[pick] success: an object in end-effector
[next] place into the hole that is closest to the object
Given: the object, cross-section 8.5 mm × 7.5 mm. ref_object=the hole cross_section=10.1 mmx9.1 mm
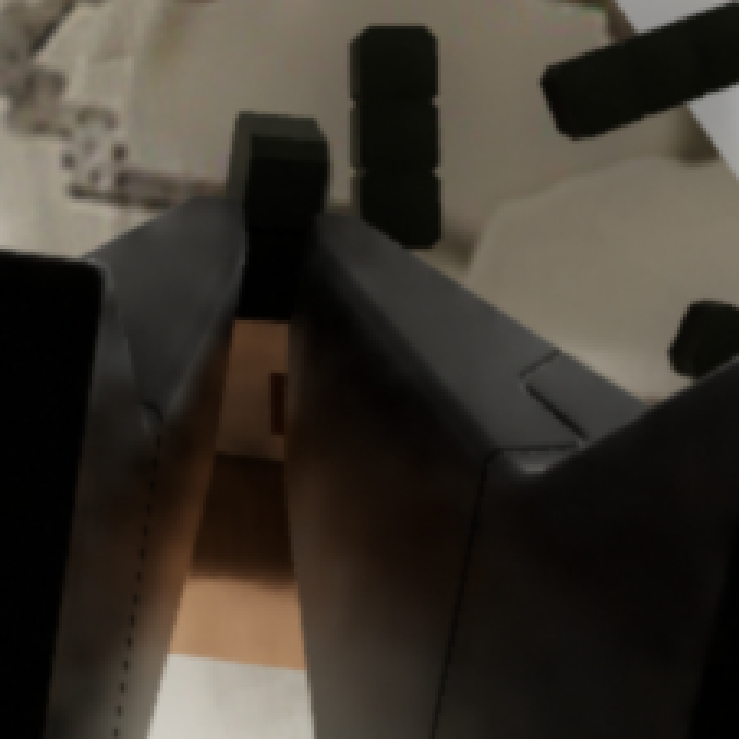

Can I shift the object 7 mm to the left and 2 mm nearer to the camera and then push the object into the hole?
No. That move goes the wrong way. Turn the object 9° clockwise, as seen from its tail end. Move the object 7 mm to the right and 2 mm nearer to the camera. Then push it straight in.

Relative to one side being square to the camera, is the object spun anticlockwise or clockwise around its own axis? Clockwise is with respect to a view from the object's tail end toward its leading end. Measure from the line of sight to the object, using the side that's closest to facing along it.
Anticlockwise

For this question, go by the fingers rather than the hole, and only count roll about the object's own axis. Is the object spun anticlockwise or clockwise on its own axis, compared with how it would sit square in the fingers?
Anticlockwise

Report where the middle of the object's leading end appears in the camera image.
[260, 305]

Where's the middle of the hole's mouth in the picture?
[324, 408]

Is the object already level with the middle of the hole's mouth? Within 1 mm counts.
No

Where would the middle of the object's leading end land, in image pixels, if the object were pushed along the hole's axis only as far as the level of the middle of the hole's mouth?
[247, 383]

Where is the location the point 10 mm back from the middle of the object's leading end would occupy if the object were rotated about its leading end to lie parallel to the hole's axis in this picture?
[278, 193]
